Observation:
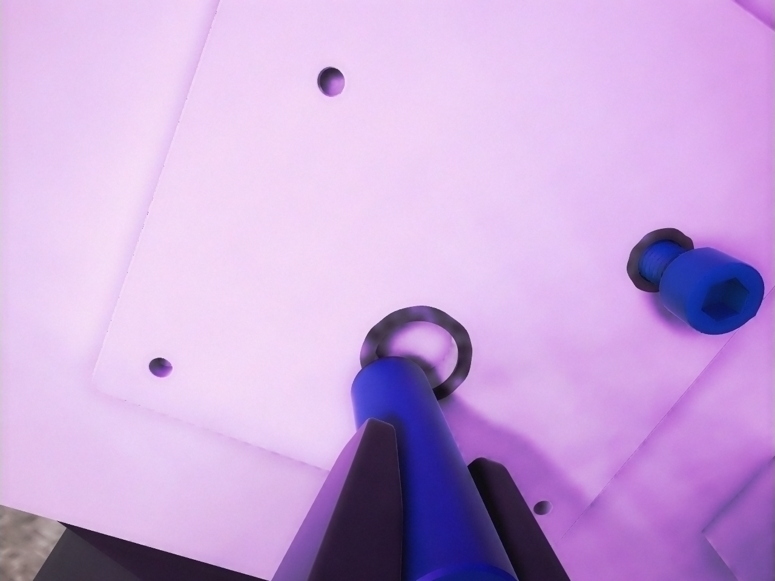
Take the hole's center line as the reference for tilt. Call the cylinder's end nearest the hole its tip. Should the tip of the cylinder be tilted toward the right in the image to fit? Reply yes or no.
yes

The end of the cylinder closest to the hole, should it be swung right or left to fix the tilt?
It should be swung right.

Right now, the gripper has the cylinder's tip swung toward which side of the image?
Left

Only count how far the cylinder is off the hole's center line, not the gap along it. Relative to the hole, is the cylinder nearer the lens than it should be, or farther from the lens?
Farther

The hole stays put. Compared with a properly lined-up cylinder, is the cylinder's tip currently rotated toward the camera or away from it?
The tip is rotated 3° away from the camera.

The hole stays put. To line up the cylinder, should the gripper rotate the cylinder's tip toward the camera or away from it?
Rotate the tip 3° toward the camera.

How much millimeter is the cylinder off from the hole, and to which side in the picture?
6 mm to the left

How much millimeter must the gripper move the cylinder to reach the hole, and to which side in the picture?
6 mm to the right
